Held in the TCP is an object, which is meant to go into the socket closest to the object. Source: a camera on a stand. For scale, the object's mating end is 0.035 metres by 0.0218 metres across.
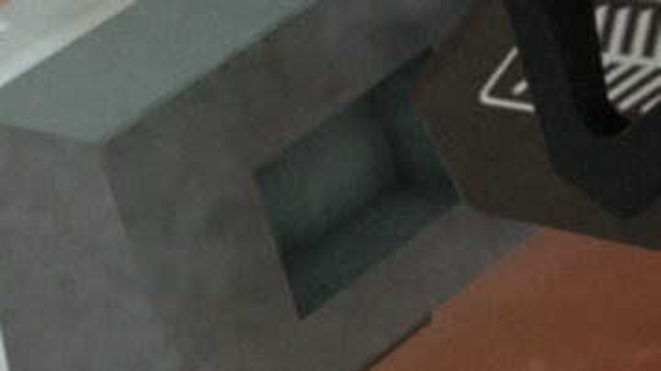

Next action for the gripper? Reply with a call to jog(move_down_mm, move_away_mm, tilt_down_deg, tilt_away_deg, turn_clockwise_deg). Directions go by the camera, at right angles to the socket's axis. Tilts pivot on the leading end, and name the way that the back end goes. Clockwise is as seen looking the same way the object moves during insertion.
jog(18.4, -19.7, 0, -1, 14)
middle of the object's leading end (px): (484, 78)
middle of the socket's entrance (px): (366, 182)
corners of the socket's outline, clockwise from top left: (251, 170), (431, 45), (471, 192), (300, 321)
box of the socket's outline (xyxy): [251, 45, 471, 321]
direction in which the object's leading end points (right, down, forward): [-0.62, -0.18, 0.76]
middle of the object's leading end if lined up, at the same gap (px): (374, 183)
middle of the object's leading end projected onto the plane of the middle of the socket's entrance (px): (475, 77)
